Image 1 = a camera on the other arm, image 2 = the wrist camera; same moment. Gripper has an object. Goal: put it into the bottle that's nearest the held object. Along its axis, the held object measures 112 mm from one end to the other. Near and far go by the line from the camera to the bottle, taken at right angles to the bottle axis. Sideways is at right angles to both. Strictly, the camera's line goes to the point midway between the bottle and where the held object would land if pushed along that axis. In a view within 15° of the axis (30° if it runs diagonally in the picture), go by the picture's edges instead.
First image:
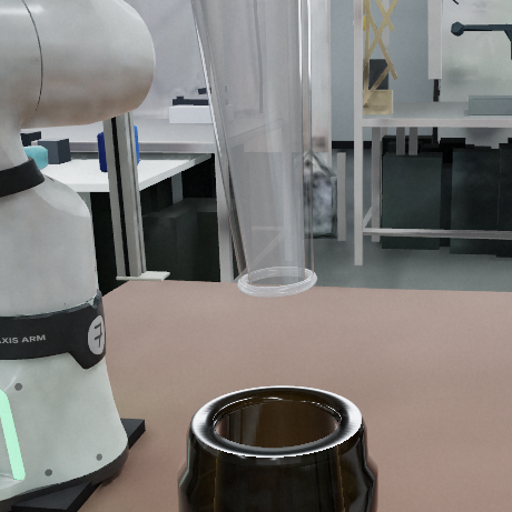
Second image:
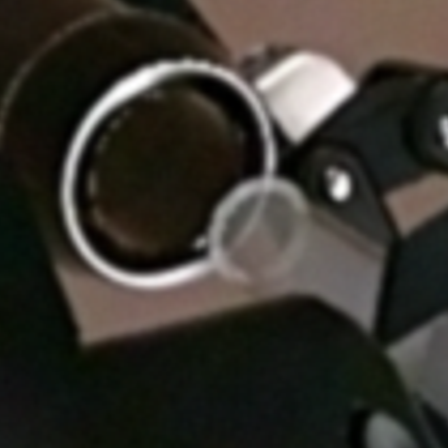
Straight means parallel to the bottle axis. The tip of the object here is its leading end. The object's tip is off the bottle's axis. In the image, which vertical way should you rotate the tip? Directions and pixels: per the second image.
Down

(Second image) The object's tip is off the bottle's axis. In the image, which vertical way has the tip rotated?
Up

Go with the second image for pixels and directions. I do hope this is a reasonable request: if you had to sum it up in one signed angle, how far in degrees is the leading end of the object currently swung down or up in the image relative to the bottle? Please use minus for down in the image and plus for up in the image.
+4°

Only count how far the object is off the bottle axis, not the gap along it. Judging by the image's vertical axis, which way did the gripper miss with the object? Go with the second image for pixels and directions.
Up

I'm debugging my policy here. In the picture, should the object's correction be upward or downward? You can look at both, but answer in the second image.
Downward
